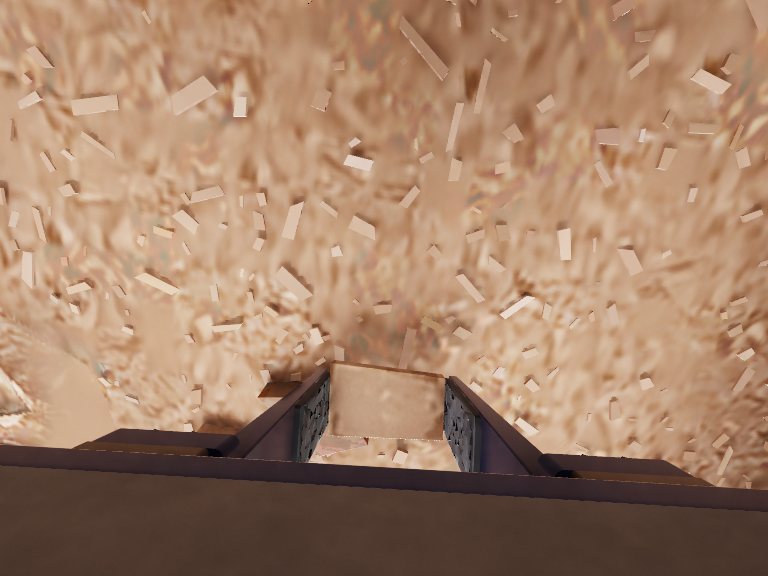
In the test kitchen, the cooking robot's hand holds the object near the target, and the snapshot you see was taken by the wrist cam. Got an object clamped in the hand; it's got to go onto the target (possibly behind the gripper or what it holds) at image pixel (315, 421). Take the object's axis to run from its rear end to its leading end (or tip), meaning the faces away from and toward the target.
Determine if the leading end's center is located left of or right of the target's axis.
Right
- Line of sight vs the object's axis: 16°
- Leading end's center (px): (386, 396)

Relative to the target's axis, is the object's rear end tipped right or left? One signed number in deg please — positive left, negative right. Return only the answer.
3
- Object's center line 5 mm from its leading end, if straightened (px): (386, 403)
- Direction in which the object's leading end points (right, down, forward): [0.02, 0.07, 1.00]

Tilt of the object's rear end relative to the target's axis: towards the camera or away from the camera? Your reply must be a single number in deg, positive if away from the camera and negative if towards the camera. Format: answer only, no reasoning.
-21
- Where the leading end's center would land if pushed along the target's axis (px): (387, 389)

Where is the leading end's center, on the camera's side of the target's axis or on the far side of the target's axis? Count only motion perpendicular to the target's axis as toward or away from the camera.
Camera's side
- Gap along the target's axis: 5.9 mm
